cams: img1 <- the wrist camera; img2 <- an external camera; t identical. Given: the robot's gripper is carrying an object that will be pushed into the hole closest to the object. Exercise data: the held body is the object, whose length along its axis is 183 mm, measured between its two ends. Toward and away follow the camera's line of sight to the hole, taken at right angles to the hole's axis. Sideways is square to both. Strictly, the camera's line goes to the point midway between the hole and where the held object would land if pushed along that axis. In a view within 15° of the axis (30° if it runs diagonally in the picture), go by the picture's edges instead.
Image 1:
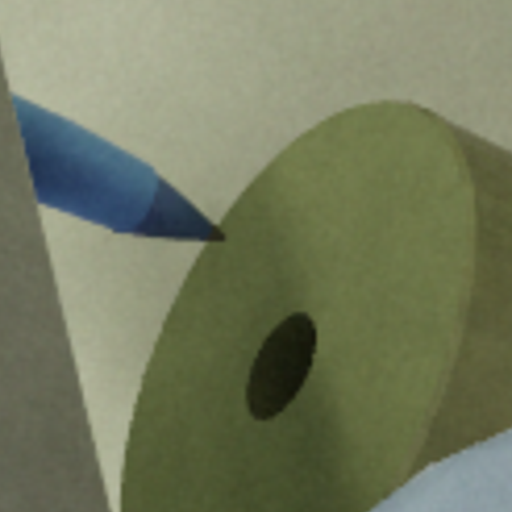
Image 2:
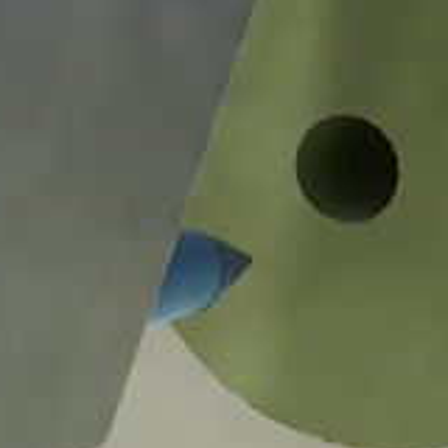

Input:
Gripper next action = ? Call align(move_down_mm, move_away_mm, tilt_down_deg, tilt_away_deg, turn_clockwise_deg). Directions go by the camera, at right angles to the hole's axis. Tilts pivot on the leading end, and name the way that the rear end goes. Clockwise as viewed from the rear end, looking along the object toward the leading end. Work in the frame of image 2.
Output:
align(-4.5, -7.3, 5, 1, 0)
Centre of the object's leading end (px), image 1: (224, 239)
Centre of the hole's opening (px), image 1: (281, 366)
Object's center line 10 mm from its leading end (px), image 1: (122, 194)
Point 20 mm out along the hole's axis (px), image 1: (66, 269)
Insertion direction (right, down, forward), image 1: [0.82, 0.37, 0.45]
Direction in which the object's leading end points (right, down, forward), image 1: [0.79, 0.32, 0.53]
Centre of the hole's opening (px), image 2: (345, 168)
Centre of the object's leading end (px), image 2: (250, 259)
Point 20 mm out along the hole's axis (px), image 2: (226, 199)
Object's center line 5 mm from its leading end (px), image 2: (218, 265)
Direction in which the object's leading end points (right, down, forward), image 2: [0.49, 0.11, 0.86]
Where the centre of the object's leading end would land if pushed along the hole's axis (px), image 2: (288, 245)
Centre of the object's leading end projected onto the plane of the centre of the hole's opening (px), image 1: (294, 271)
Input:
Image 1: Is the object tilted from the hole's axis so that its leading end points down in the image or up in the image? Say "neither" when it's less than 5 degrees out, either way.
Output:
neither
